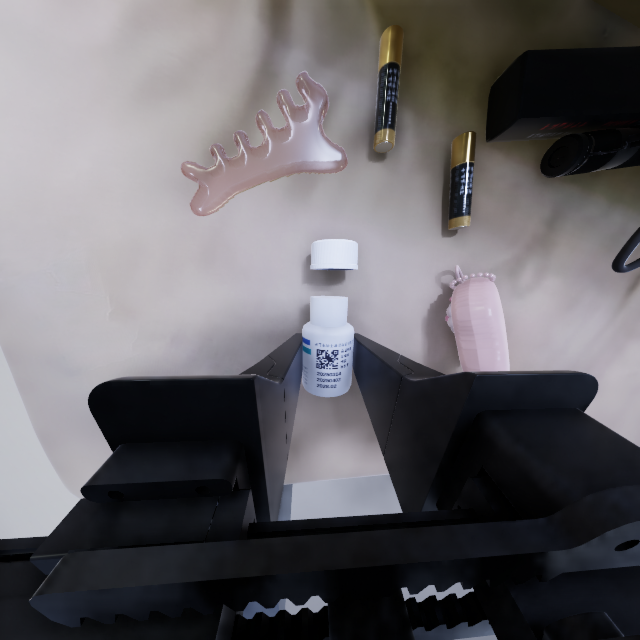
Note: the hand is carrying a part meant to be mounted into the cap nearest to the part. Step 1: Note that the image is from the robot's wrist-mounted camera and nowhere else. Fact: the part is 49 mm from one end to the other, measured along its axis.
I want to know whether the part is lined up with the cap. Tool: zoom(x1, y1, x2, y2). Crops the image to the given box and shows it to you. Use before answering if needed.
zoom(220, 230, 410, 420)
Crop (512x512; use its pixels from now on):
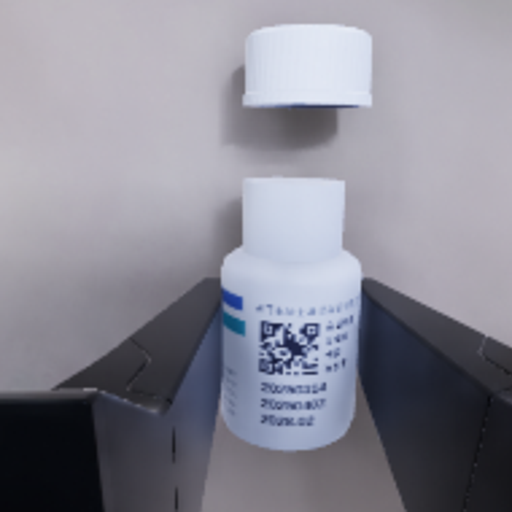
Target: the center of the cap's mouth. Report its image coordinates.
(307, 106)
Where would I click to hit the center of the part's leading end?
(294, 180)
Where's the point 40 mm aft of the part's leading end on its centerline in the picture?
(288, 379)
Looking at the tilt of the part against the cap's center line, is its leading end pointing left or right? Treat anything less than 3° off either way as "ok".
ok
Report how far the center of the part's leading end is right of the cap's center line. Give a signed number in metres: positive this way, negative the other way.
-0.0022
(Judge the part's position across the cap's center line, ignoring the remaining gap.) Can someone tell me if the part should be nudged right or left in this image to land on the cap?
It should be nudged right.
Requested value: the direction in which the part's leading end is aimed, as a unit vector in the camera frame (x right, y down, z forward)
[0.02, -0.98, -0.18]
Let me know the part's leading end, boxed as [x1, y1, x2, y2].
[243, 177, 344, 184]
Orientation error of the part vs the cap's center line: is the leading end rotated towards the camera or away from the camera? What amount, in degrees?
away, 2°
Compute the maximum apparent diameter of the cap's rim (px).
109 px
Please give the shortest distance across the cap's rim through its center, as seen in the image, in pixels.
4 px
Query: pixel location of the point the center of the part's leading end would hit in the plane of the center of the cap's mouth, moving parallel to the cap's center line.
(295, 104)
